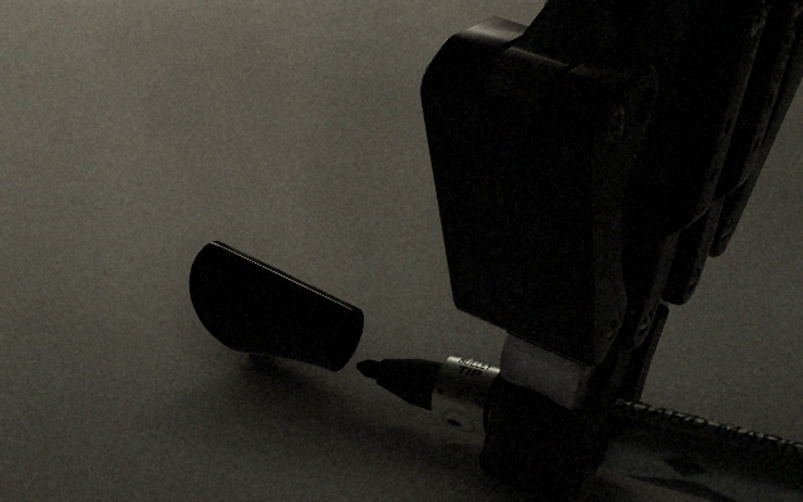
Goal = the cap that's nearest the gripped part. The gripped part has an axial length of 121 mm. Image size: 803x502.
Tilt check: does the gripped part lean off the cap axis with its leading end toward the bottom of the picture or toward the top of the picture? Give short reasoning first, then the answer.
Leading end at [357, 365]
50 mm back along its center line: [560, 419]
If it were straight, that would be at [559, 454]
The difference has a component of 32.0 px toward the top of the picture
At about 4.84 px/mm, that's 32.0 / 4.84 = 6.6 mm
Its back end leans asin(6.6 / 50) = 8° that way, so its leading end points toward the bottom of the picture
Answer: Down
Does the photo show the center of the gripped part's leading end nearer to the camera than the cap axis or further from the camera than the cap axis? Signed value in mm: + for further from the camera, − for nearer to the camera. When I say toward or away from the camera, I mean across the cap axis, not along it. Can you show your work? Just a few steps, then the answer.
Leading end at [357, 365], cap at [346, 340]
Gap along the axis ≈ 3.9 mm
Pushed straight in, it lands at [342, 358]
Its miss has a component of 4.2 px further from the camera
Scale that way ≈ 1.7 px/mm
Offset = 4.2 / 1.7 = 2.5 mm
Answer: +2.5
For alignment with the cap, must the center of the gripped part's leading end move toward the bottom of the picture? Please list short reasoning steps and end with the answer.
Leading end at [357, 365], cap at [346, 340]
Gap along the axis ≈ 3.9 mm
Pushed straight in, it lands at [342, 358]
Its miss has a component of 18.5 px toward the bottom of the picture
Scale that way ≈ 4.45 px/mm
Offset = 18.5 / 4.45 = 4.2 mm
Answer: No
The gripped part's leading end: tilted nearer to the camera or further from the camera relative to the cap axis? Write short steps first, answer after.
If it were straight, the gripped part would be seen about 68° from end-on
It's seen about 60° from end-on
Its back end leans 68 - 60 = 8° nearer to the camera, so its leading end points further from the camera
Answer: Further
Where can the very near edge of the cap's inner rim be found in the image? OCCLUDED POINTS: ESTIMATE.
[335, 335]
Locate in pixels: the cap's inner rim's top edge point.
[358, 312]
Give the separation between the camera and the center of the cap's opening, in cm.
27.6 cm
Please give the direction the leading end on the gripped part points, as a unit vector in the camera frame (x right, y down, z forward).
[-0.85, -0.18, 0.49]
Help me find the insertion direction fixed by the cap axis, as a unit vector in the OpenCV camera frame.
[-0.86, -0.34, 0.37]
